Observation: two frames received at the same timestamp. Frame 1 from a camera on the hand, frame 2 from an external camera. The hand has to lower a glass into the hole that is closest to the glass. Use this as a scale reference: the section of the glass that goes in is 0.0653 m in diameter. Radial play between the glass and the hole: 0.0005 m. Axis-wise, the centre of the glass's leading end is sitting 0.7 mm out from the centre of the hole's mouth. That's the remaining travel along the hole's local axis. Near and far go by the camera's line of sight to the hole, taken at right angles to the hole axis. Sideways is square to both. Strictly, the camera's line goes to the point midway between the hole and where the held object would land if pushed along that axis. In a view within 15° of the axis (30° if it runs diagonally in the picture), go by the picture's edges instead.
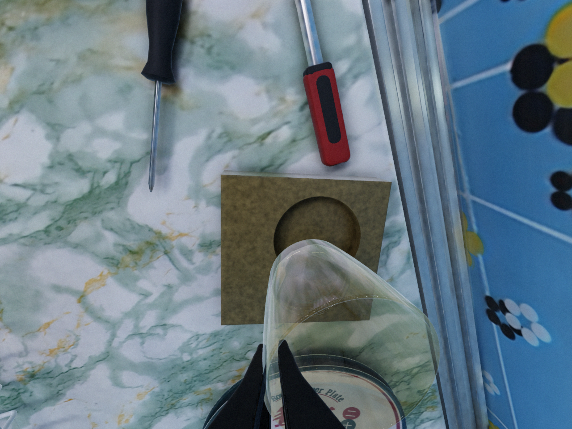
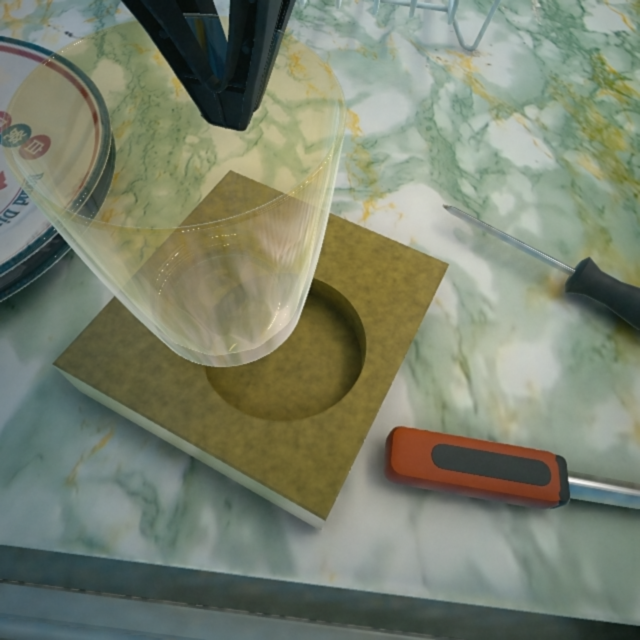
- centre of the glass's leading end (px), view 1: (309, 275)
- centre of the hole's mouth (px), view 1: (317, 240)
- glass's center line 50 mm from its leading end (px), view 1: (327, 317)
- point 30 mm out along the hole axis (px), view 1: (329, 256)
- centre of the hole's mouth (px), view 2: (283, 340)
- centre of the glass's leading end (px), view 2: (229, 301)
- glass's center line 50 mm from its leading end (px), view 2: (208, 218)
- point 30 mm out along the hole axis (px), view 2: (282, 300)
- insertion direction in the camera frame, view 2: [-0.05, 0.50, 0.86]
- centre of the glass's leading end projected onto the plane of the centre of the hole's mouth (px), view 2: (229, 302)
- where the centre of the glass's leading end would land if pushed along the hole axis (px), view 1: (309, 274)

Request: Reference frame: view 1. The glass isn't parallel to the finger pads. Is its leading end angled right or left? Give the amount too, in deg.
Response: left, 4°

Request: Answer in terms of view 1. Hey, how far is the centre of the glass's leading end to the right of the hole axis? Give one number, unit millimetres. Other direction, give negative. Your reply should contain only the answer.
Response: -18.6

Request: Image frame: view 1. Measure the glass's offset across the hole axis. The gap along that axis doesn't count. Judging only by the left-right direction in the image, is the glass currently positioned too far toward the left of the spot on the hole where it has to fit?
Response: Yes

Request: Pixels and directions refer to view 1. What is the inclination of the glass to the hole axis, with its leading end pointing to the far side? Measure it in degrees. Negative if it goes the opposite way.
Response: -1

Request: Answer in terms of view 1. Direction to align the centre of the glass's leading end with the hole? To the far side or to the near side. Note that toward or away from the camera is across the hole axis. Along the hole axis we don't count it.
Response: near side

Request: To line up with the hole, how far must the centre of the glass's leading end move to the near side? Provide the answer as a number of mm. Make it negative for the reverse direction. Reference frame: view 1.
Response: 22.3

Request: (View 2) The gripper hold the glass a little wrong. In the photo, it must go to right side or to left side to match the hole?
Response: Right side

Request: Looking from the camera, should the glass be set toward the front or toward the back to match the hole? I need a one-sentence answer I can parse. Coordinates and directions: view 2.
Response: It should be set toward the front.
